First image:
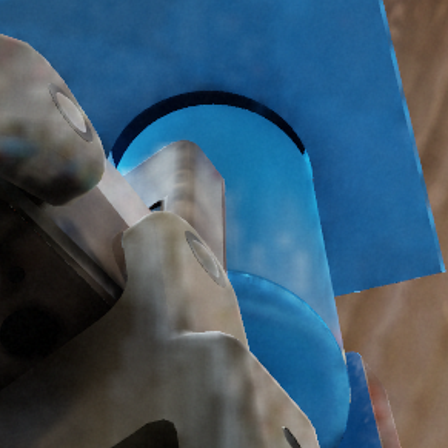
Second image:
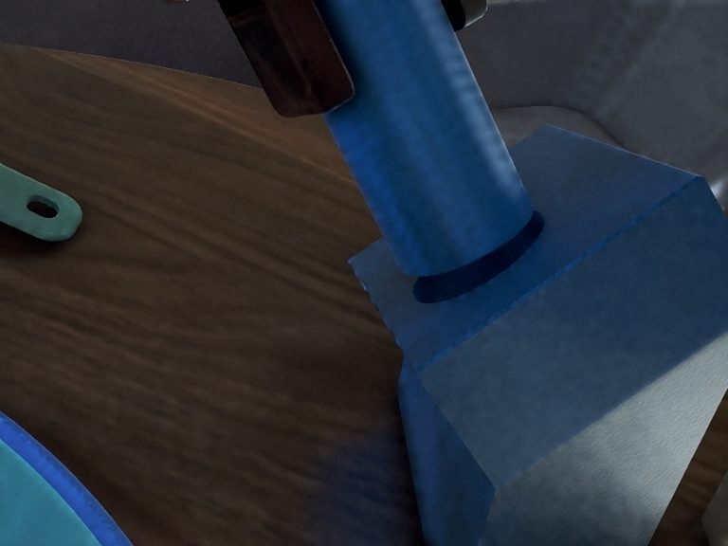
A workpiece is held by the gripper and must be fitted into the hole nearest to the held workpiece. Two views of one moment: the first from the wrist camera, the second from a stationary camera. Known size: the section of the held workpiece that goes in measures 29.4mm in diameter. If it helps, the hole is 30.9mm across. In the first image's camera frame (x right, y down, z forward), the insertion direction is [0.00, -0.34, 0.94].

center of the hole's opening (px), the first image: [208, 186]
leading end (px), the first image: [212, 200]
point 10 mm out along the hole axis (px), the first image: [208, 219]
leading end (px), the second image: [466, 238]
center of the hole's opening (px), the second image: [477, 255]
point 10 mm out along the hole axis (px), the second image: [451, 216]
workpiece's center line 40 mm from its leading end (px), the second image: [379, 58]
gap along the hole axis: 4.6 mm
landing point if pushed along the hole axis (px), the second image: [477, 256]
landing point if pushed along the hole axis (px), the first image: [212, 186]

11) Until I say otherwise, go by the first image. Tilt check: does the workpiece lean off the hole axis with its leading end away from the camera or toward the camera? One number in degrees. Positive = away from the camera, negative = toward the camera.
7

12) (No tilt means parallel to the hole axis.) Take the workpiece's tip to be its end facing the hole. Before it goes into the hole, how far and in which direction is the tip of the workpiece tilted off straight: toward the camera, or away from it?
7° away from the camera

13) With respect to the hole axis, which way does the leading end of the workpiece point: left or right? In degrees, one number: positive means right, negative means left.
1

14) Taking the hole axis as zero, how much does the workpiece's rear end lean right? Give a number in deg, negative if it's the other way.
-1

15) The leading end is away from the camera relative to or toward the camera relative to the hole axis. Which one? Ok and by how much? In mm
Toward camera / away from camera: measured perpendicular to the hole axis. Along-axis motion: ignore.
toward, 0.1 mm

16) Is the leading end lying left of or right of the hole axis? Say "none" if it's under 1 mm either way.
none

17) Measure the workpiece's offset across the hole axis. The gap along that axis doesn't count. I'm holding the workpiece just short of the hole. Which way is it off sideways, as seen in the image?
Right.

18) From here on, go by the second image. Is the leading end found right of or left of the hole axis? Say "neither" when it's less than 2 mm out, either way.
neither

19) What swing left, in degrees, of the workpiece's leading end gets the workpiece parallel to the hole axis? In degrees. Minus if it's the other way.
-7

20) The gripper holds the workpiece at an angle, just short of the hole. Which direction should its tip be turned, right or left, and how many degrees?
Right, 7 degrees
